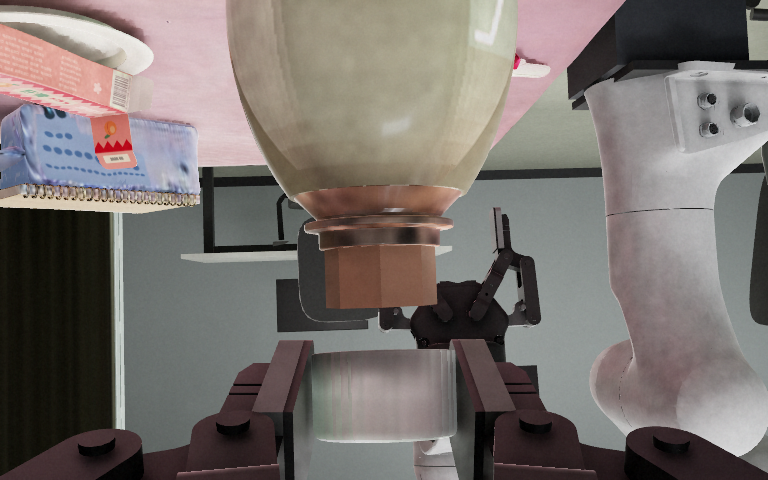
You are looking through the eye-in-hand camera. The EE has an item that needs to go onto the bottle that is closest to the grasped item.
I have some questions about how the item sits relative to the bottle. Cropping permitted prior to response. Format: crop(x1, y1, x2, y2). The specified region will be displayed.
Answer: crop(230, 250, 460, 480)
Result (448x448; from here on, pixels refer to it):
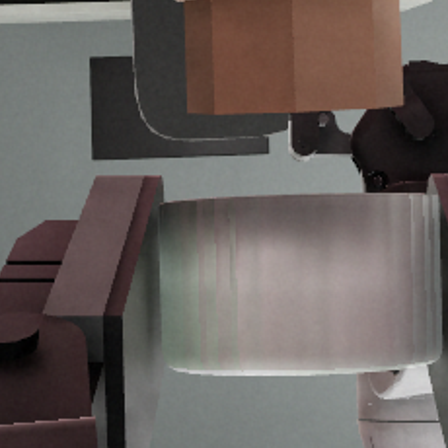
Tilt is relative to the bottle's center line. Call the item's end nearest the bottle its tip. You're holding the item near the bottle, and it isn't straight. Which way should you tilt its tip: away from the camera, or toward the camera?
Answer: toward
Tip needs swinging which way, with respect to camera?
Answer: Toward the camera.
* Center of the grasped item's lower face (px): (299, 200)
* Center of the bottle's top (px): (296, 109)
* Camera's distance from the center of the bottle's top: 16.2 cm
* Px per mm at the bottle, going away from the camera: 0.2
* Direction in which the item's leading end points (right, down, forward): [-0.03, -0.98, 0.19]
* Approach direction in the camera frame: [-0.03, -1.00, 0.06]
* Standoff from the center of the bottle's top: 8.9 mm
